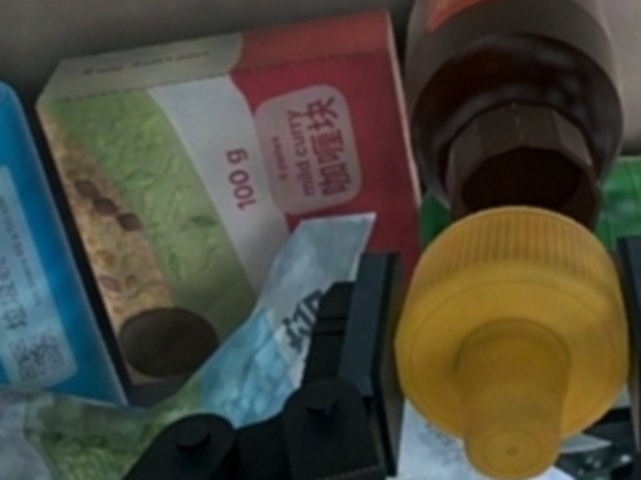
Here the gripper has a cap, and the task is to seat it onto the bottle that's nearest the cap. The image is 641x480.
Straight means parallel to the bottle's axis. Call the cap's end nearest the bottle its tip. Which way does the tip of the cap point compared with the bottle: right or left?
Right
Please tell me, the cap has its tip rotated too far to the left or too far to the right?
Too far to the right.
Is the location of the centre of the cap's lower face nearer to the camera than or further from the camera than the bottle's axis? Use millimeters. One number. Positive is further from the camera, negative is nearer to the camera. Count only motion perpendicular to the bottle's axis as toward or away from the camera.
-12
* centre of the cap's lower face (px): [515, 291]
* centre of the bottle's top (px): [527, 208]
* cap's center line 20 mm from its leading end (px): [517, 358]
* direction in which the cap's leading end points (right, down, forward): [-0.02, -0.53, 0.85]
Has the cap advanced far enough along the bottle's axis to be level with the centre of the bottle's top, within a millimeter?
no
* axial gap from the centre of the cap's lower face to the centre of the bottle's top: 50 mm
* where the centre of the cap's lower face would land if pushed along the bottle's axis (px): [493, 165]
